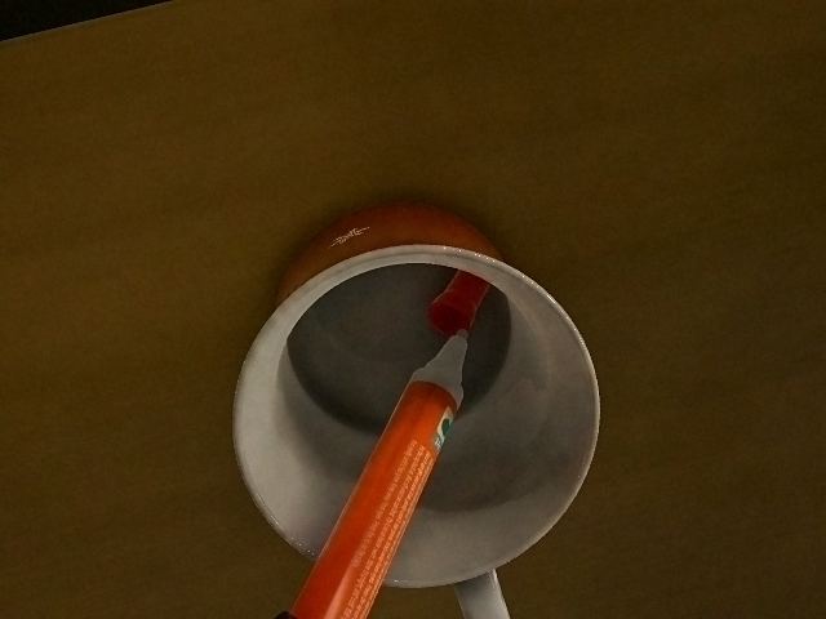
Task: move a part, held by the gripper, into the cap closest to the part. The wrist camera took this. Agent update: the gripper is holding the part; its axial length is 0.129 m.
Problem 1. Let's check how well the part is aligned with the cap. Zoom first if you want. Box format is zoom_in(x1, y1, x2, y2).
zoom_in(420, 280, 560, 420)
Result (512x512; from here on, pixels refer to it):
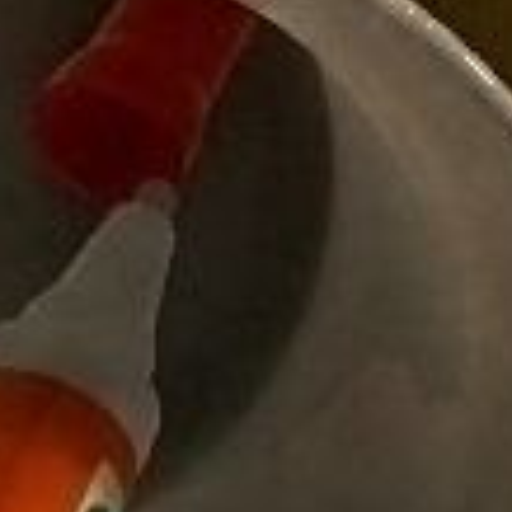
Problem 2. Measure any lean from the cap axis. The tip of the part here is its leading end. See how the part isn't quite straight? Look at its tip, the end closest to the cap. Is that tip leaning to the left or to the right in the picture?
Left
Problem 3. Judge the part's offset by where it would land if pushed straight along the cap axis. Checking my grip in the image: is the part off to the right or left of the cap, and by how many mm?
Right, 6.2 mm
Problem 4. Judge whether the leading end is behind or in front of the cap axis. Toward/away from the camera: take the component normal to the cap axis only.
In front
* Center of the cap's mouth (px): (106, 145)
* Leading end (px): (160, 189)
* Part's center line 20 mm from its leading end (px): (84, 348)
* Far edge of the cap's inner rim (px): (83, 184)
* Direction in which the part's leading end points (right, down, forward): [0.37, -0.64, 0.67]
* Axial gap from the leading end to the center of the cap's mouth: 0.44 cm
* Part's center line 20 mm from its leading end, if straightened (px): (70, 343)
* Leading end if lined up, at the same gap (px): (87, 176)
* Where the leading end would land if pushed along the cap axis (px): (179, 157)
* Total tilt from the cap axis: 4°
